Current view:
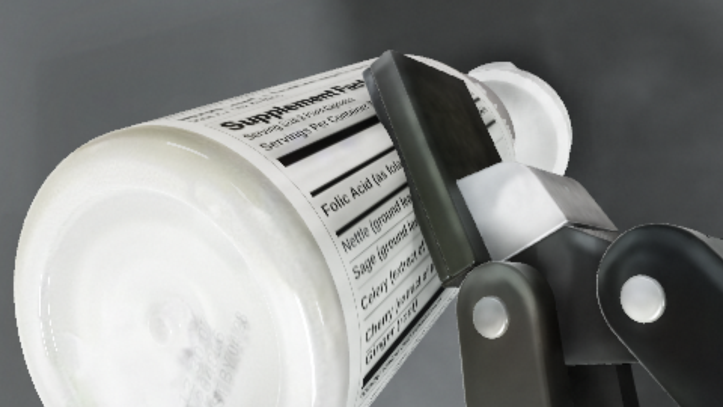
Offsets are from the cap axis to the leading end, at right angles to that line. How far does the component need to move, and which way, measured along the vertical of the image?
6.7 mm toward the bottom
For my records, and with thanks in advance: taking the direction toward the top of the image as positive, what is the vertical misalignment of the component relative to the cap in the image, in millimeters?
+6.7 mm
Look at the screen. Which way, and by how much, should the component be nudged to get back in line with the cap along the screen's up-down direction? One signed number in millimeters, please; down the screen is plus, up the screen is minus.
+6.7 mm
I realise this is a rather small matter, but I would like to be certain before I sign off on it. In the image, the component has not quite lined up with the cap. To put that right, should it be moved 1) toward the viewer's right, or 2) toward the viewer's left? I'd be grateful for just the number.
1
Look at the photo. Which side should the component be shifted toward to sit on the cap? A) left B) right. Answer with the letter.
B
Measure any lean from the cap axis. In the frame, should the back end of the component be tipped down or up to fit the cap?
down
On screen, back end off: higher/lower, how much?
Higher, 1.6°
